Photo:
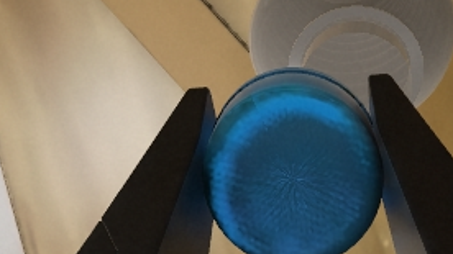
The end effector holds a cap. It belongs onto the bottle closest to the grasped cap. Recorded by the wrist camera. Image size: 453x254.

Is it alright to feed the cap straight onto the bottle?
Not yet. Swing the cap's rear end 9.3° away from the viewer, pivoting on its leading end. Shift the cap 14.1 mm to the right. Then guide it straight on.
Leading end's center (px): [294, 151]
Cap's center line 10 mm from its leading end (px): [293, 167]
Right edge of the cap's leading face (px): [378, 145]
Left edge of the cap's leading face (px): [211, 156]
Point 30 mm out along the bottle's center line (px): [367, 141]
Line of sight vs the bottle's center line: 20.8°
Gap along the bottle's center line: 32.6 mm
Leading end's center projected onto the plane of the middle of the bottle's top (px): [296, 89]
